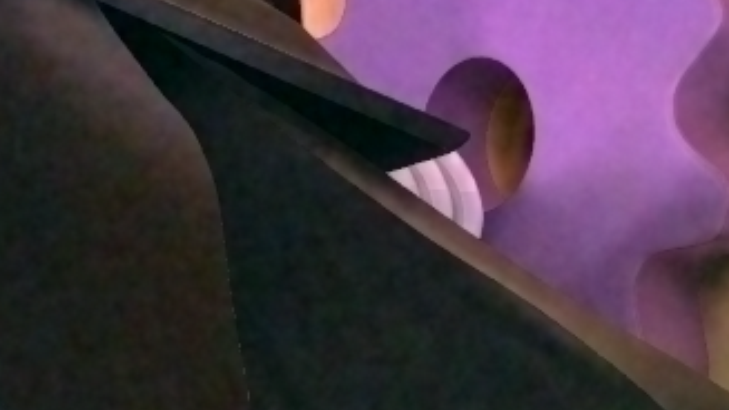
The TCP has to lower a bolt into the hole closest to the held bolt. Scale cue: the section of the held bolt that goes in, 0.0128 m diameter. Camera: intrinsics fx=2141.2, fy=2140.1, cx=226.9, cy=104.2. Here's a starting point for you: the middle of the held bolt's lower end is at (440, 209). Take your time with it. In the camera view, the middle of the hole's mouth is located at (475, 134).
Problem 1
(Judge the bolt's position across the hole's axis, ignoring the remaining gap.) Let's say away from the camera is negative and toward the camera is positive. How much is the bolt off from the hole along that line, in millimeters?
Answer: +2 mm

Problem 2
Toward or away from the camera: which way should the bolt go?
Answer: Away from the camera

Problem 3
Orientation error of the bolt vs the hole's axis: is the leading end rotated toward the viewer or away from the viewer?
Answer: away

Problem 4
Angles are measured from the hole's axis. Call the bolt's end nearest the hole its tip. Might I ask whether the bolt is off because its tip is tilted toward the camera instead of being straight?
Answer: No

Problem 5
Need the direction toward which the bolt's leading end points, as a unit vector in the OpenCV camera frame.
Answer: [0.69, 0.08, 0.72]

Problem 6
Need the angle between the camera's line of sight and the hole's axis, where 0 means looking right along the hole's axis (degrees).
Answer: 44 degrees

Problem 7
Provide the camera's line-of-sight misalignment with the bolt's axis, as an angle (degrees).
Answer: 38 degrees

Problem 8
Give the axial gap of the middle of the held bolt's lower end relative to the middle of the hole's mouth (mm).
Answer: 5 mm

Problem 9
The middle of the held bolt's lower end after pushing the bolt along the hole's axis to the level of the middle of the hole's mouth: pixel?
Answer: (483, 211)
